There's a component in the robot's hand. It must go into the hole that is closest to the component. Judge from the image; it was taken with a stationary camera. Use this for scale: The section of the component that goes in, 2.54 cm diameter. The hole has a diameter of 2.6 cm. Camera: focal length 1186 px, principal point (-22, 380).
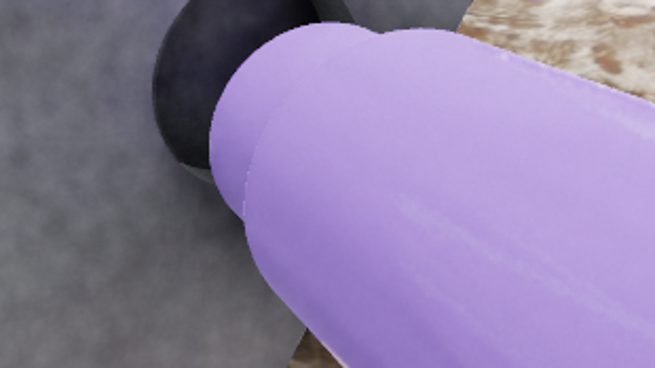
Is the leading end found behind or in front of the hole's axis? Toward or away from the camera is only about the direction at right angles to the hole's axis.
behind
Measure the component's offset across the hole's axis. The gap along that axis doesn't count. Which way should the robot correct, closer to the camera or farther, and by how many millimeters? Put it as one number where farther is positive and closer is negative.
-6.9 mm
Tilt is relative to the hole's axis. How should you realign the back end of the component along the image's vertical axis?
Tilt it up
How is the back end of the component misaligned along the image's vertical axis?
Tilted down
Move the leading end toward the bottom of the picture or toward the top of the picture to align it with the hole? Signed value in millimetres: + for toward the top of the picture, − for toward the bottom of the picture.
2.7
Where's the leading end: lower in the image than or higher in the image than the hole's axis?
lower
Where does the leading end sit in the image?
(309, 130)
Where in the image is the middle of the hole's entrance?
(258, 81)
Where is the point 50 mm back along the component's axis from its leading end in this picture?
(555, 295)
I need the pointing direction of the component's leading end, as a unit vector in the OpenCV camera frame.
[-0.15, -0.45, 0.88]
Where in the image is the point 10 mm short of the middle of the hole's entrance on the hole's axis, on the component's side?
(291, 95)
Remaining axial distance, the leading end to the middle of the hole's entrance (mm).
4.0 mm
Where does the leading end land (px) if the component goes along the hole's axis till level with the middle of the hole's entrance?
(295, 124)
